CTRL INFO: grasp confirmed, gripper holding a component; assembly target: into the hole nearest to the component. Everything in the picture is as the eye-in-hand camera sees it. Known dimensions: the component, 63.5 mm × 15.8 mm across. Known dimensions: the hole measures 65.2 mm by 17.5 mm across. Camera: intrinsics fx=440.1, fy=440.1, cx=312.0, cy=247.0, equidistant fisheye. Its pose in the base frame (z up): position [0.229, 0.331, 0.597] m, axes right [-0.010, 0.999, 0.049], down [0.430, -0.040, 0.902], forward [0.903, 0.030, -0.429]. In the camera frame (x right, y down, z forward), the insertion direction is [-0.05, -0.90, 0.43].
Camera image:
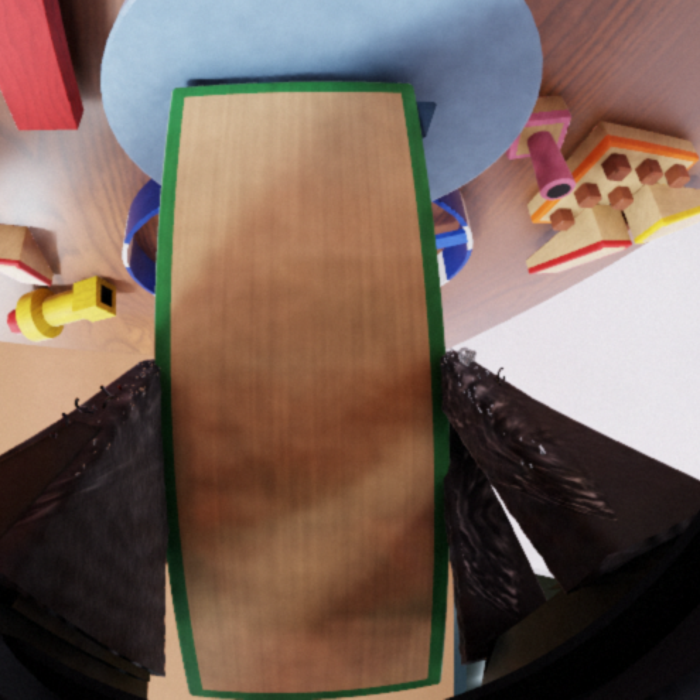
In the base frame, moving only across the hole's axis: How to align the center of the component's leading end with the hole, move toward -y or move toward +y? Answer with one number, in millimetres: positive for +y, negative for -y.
9.7
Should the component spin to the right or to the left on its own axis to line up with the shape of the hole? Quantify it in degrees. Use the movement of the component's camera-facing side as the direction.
Left, 1 degree
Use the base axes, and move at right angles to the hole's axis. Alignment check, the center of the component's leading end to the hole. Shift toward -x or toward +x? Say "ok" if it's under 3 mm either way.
+x
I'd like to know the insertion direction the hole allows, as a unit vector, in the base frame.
[0.00, 0.00, -1.00]
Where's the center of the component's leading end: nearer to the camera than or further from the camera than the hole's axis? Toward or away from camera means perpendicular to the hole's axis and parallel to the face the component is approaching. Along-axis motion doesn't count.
Nearer
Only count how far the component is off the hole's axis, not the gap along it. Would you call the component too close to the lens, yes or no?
Yes
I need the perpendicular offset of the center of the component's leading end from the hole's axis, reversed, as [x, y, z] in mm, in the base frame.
[13.6, 9.7, 0.0]
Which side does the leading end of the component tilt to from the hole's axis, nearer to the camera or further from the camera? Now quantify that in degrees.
Nearer, 11 degrees
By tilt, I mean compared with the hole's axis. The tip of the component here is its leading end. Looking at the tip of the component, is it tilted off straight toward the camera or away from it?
Toward
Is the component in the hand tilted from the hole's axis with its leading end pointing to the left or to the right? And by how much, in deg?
Right, 1 degree
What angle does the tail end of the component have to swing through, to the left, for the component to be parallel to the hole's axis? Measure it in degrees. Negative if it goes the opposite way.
-1
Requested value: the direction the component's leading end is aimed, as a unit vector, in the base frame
[-0.19, 0.01, -0.98]
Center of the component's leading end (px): x=292, y=96
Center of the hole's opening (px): x=326, y=121
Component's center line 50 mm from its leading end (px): x=297, y=279
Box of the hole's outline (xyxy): [213, 102, 437, 144]
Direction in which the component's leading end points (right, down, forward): [-0.04, -0.97, 0.25]
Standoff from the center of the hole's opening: 2.6 mm
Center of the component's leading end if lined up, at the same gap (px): x=326, y=127
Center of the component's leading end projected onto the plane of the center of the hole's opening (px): x=292, y=90
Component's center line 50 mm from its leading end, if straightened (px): x=298, y=267
